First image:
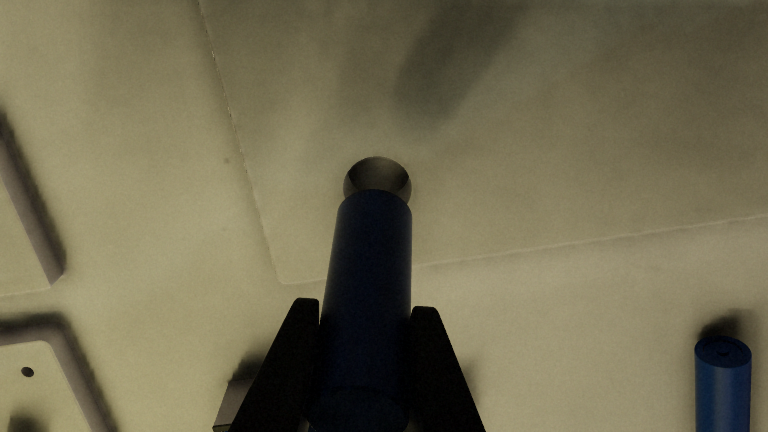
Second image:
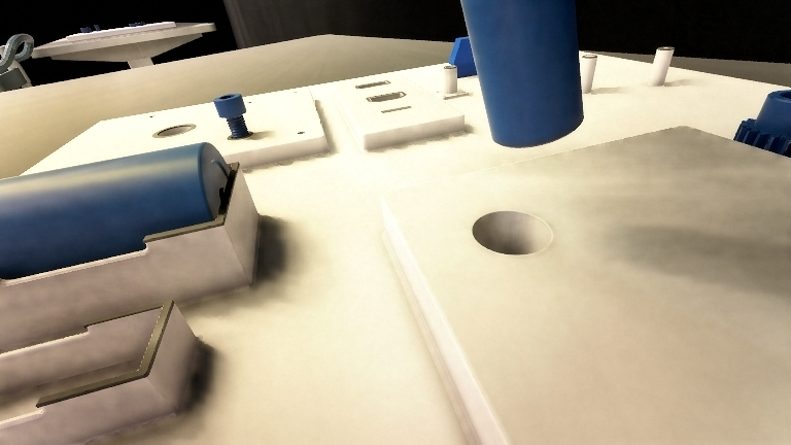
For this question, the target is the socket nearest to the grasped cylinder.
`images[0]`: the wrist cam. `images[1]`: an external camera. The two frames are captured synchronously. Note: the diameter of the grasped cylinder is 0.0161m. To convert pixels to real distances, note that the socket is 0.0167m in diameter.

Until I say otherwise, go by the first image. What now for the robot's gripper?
Swing the grasped cylinder's rear end 14 degrees toward the viewer, pivoting on its leading end. Shift the grasped cylinder 3 mm away from the viewer. Then guide it straight in.
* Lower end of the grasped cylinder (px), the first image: (374, 217)
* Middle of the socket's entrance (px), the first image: (377, 188)
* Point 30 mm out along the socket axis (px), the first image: (373, 245)
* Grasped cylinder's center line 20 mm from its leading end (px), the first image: (368, 284)
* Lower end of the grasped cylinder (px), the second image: (535, 128)
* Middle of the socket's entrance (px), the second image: (511, 230)
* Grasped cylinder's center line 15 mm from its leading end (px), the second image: (522, 45)
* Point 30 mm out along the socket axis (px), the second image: (523, 92)
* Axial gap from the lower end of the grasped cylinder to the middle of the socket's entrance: 23 mm
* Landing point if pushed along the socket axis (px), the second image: (524, 228)
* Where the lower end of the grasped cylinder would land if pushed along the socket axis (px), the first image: (377, 177)
